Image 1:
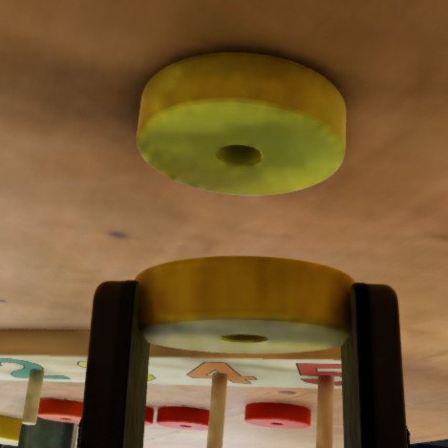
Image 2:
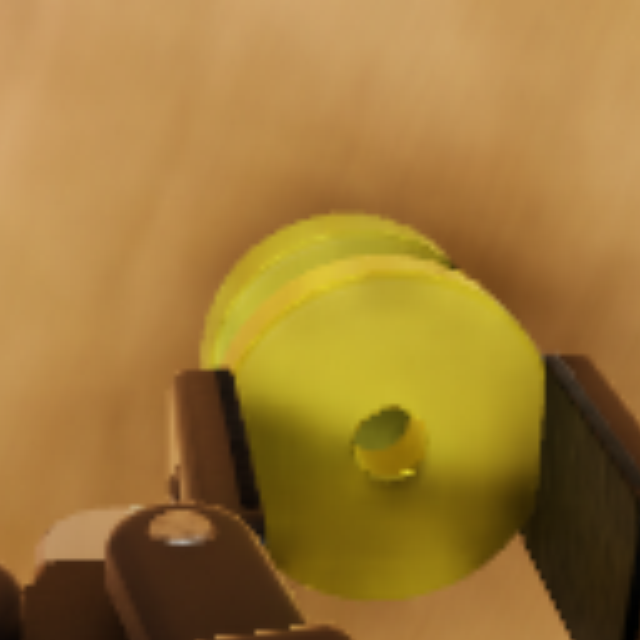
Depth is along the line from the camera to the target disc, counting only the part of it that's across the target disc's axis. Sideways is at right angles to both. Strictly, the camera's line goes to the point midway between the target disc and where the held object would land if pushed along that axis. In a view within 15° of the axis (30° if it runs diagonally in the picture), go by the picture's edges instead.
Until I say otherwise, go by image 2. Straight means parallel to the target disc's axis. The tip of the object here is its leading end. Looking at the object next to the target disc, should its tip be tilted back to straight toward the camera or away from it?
Its tip should be tilted back toward the camera.
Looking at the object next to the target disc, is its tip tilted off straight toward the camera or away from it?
Its tip is tilted off away from the camera.
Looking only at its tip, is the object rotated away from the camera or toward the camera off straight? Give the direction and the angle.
Away from the camera, 5°
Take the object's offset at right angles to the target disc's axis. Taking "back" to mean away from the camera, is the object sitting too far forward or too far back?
too far forward
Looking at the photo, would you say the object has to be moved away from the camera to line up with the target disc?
Yes
